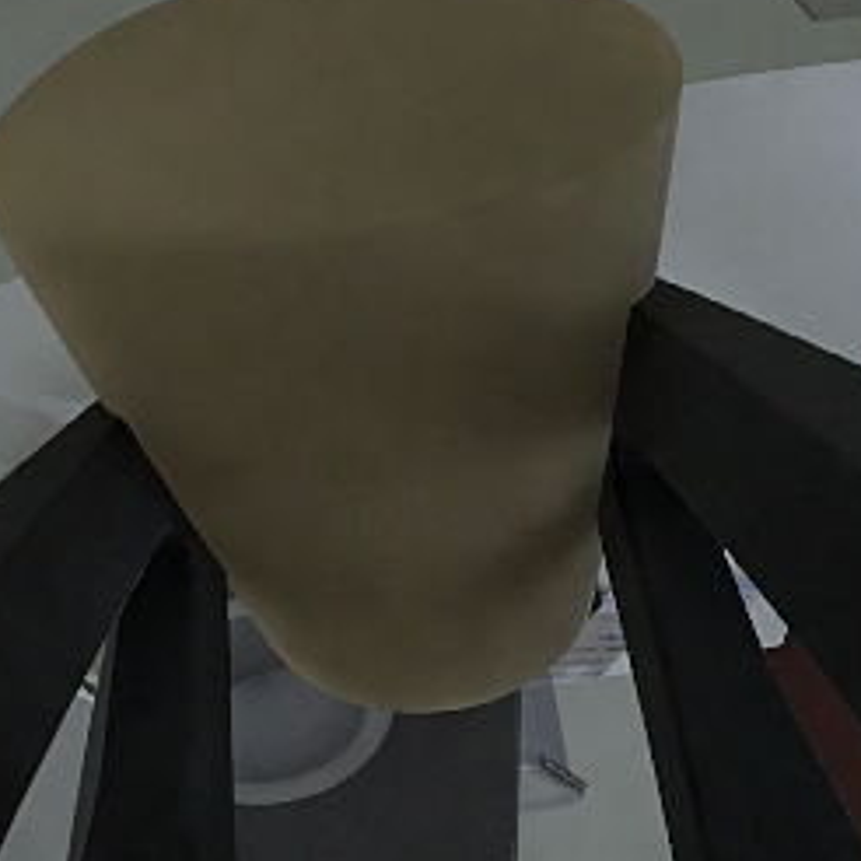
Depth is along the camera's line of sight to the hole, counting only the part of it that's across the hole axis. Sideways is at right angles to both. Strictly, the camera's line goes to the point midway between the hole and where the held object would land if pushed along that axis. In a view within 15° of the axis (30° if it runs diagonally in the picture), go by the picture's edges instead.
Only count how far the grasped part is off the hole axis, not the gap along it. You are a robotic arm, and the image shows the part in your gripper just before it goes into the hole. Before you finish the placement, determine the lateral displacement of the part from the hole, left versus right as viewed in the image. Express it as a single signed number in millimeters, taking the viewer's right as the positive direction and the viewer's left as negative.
+31 mm
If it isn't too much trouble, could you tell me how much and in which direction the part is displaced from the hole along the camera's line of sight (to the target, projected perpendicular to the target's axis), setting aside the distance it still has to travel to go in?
20 mm toward the camera
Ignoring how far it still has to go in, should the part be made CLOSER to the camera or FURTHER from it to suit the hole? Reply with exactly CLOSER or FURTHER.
FURTHER
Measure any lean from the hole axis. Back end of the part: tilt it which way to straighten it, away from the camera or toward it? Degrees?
Toward the camera, 2°
